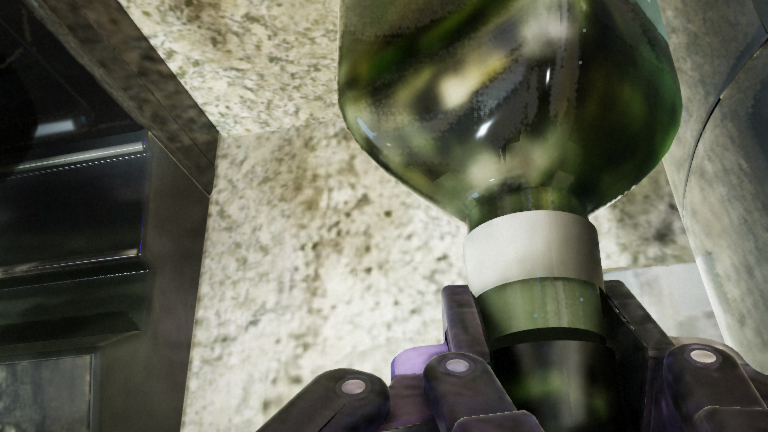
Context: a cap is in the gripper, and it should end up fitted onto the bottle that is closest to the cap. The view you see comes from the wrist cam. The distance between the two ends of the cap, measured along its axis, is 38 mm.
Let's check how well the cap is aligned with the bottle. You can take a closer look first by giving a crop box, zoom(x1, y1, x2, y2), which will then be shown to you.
zoom(420, 202, 650, 432)
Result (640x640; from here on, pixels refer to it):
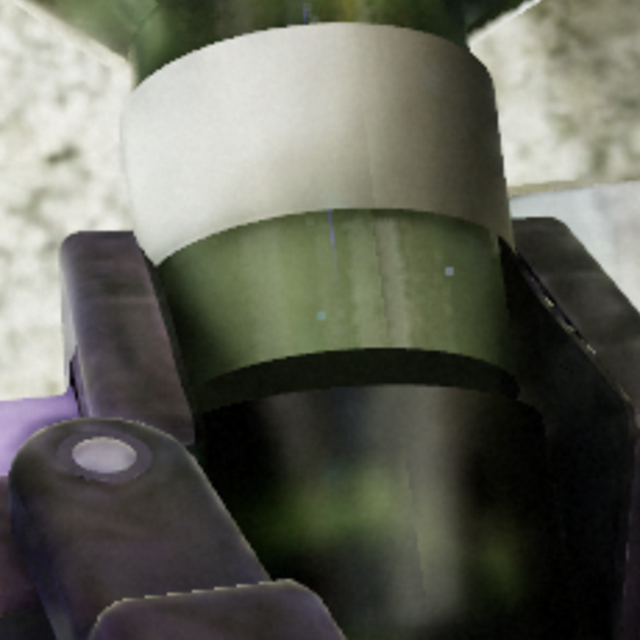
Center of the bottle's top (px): [342, 408]
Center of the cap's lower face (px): [343, 442]
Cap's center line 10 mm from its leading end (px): [359, 571]
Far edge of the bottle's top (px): [348, 459]
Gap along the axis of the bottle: 3 mm
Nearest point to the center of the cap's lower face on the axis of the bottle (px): [346, 440]
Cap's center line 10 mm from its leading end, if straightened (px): [359, 570]
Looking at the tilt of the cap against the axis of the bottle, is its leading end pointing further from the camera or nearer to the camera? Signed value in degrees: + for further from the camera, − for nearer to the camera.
-2
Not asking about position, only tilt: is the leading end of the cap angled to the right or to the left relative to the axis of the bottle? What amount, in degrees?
0°
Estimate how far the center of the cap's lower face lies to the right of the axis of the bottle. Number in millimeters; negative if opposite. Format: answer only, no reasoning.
0
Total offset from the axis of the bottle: 0 mm
